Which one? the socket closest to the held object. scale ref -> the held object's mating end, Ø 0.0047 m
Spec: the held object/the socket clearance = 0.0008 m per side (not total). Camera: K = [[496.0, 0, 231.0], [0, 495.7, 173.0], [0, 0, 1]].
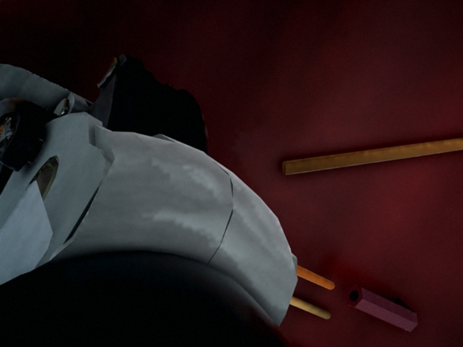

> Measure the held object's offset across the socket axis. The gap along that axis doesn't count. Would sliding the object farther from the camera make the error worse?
Yes
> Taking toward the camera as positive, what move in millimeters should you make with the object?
6.6 mm
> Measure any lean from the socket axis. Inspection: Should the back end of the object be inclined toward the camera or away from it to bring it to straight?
The back end should be inclined 5° away from the camera.
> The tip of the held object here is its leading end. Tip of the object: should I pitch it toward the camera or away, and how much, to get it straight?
Toward, 5°
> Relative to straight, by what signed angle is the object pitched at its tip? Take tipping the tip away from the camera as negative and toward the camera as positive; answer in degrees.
-5°
